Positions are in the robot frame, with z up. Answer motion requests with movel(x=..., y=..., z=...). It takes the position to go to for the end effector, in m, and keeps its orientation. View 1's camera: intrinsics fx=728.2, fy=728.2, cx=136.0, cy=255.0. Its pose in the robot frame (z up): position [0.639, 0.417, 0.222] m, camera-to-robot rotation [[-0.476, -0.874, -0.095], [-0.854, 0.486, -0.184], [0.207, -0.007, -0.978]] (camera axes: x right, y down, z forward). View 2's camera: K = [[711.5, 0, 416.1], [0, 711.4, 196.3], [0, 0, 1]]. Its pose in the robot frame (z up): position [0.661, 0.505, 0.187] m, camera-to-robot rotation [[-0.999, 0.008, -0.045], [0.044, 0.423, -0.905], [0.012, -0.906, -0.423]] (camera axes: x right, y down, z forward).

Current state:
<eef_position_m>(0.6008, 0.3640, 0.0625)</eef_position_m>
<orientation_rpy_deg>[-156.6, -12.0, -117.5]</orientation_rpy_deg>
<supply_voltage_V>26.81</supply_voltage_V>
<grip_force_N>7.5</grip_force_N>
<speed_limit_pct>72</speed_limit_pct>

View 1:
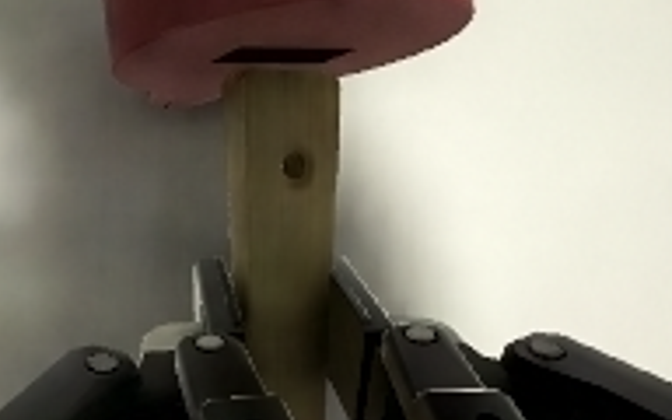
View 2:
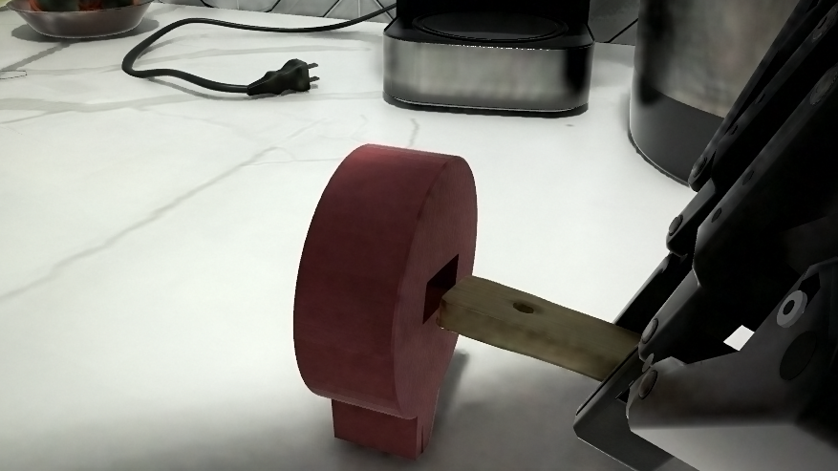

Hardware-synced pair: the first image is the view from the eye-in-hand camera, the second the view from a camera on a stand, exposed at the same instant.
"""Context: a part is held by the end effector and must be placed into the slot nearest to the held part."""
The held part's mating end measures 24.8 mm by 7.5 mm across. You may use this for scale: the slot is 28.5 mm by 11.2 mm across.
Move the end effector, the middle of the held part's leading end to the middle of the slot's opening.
movel(x=0.6032, y=0.3636, z=0.0657)
